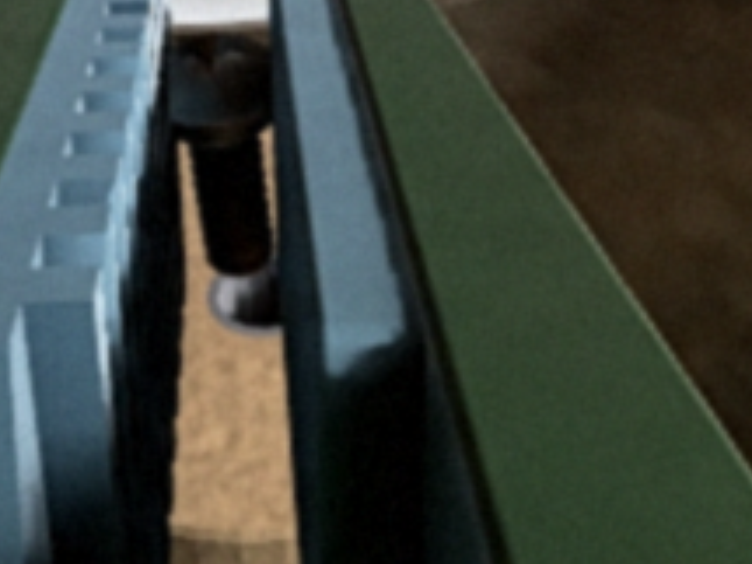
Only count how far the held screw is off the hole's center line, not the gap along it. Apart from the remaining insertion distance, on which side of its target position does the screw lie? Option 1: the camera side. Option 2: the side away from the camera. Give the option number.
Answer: 1

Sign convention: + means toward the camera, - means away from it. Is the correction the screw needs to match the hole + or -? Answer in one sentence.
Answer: The correction is -.

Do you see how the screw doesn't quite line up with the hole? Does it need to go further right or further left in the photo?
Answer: It needs to go further right.
